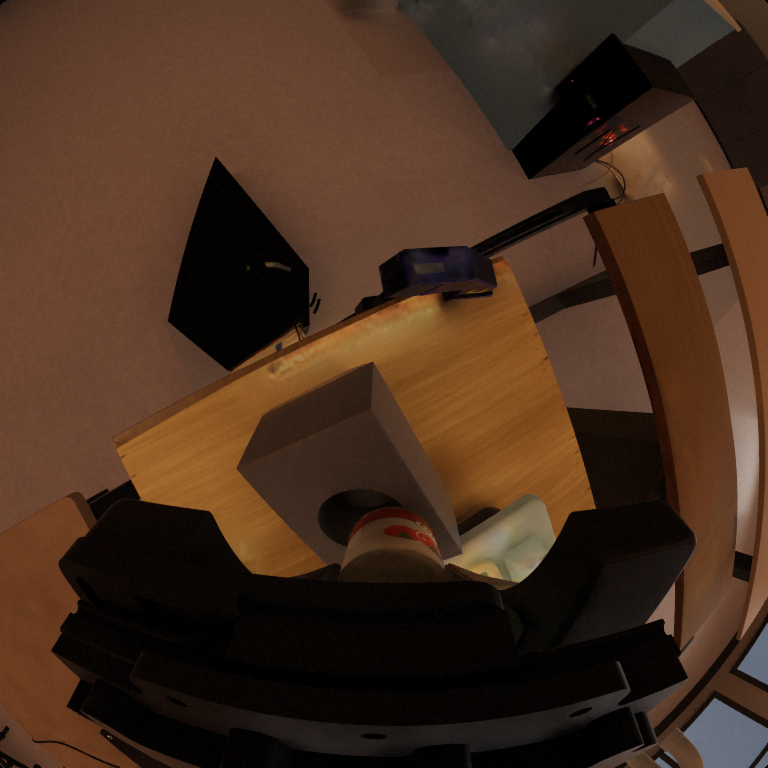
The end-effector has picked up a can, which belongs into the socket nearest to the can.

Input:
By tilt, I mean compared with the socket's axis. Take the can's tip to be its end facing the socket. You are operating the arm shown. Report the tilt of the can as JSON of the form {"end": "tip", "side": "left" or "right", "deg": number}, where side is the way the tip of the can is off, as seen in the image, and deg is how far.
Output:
{"end": "tip", "side": "right", "deg": 2}

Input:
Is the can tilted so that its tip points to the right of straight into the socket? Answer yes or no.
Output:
yes

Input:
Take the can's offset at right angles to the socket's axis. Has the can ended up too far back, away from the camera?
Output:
Yes

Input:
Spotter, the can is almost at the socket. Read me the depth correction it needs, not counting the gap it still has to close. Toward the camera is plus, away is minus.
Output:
+5.8 mm

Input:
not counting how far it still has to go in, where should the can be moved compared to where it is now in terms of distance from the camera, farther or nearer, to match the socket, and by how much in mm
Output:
nearer, 5.8 mm

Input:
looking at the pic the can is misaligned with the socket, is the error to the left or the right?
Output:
to the right

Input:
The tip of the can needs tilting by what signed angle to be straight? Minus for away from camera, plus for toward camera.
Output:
+30°
